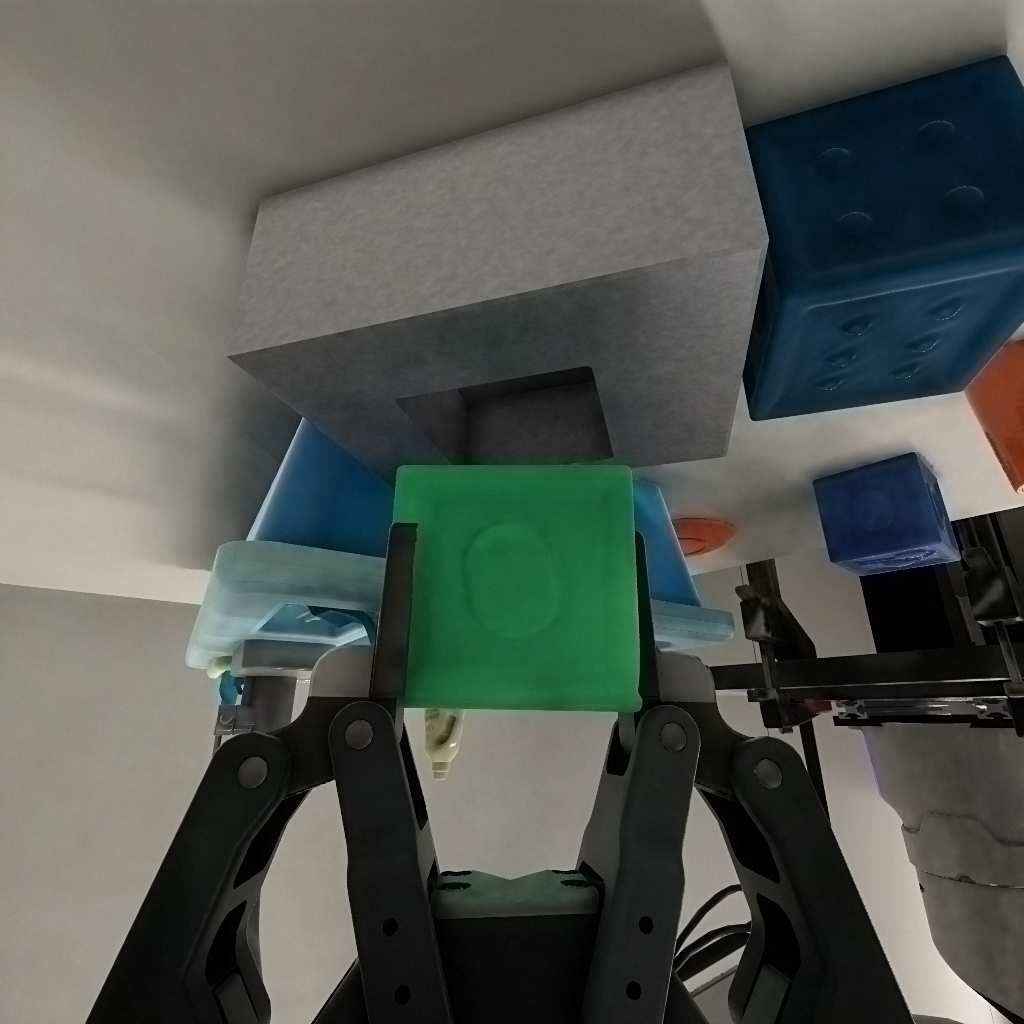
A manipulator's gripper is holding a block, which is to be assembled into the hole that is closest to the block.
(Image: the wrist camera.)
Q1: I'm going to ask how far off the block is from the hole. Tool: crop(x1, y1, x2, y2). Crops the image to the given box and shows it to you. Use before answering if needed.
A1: crop(210, 160, 830, 780)
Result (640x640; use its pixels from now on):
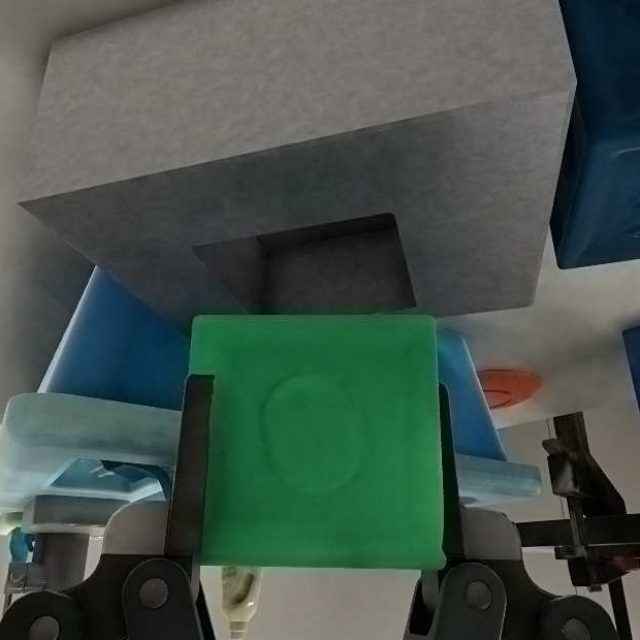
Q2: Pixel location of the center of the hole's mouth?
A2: [315, 280]
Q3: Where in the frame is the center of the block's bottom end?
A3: [316, 349]
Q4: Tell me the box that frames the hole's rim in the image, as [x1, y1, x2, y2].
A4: [188, 211, 417, 327]
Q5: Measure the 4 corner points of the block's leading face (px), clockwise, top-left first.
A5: [191, 312], [436, 312], [406, 376], [234, 375]
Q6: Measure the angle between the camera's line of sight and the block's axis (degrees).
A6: 72.2 degrees
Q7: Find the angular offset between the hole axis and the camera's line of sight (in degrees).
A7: 60.9 degrees
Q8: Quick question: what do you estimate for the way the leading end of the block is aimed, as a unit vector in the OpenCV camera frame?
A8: [0.02, -0.96, 0.28]
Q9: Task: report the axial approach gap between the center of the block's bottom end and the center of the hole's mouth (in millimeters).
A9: 26 mm
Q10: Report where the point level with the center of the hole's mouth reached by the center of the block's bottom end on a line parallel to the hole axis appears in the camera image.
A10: [316, 265]
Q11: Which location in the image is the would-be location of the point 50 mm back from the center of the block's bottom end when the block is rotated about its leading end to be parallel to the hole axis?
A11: [318, 544]
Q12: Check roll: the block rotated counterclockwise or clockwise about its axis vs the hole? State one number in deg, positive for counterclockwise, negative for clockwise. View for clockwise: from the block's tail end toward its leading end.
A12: -13.7
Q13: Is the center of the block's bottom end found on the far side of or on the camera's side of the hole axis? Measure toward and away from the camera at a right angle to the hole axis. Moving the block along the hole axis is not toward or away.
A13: camera's side
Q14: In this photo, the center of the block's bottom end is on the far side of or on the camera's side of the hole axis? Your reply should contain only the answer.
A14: camera's side
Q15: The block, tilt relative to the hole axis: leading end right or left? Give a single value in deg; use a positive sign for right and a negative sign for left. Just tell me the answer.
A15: +1.3
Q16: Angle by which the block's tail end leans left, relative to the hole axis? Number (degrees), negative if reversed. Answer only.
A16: +1.3
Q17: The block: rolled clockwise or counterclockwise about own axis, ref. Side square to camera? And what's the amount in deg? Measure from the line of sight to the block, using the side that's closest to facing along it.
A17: counterclockwise, 2.1 degrees
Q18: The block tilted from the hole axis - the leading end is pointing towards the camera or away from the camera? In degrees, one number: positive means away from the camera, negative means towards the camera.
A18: -4.2
